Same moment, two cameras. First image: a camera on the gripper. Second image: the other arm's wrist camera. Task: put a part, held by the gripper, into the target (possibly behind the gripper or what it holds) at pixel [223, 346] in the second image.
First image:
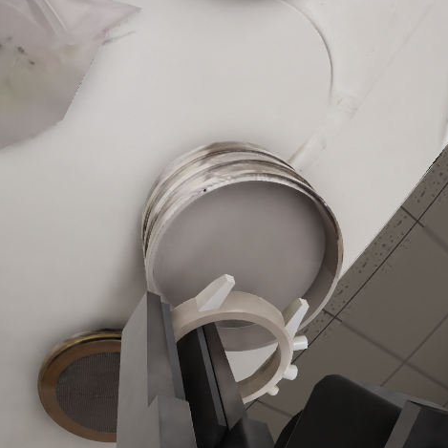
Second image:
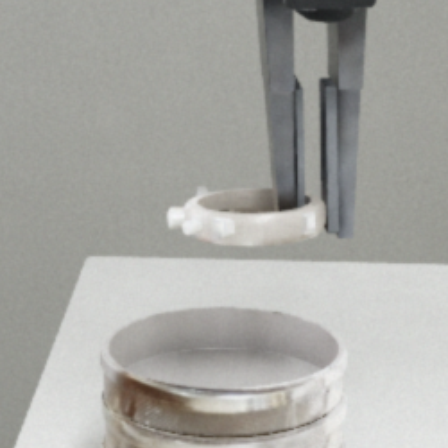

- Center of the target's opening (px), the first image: (248, 271)
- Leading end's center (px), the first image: (219, 343)
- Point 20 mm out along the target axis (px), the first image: (263, 303)
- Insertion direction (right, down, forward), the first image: [-0.13, -0.38, 0.92]
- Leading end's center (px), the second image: (254, 232)
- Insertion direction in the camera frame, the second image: [-0.02, 0.98, 0.18]
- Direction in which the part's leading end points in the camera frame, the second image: [0.02, 0.99, 0.10]
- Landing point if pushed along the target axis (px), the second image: (253, 329)
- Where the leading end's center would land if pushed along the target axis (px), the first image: (204, 292)
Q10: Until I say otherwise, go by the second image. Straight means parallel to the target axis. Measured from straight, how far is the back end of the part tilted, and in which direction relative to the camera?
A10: 4°, away from the camera
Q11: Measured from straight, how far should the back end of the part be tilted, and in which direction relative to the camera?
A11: 4°, toward the camera
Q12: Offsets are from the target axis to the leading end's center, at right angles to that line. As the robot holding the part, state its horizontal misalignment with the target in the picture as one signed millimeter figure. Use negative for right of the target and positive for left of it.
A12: -8.2 mm
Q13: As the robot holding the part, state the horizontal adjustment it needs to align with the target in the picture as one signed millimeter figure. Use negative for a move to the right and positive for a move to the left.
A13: +8.2 mm
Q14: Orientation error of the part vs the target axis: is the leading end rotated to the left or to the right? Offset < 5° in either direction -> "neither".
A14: neither
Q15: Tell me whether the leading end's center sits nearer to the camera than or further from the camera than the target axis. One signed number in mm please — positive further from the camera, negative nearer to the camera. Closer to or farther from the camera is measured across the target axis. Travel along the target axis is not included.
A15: 14.1
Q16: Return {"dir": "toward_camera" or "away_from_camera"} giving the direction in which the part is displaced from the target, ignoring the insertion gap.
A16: {"dir": "away_from_camera"}
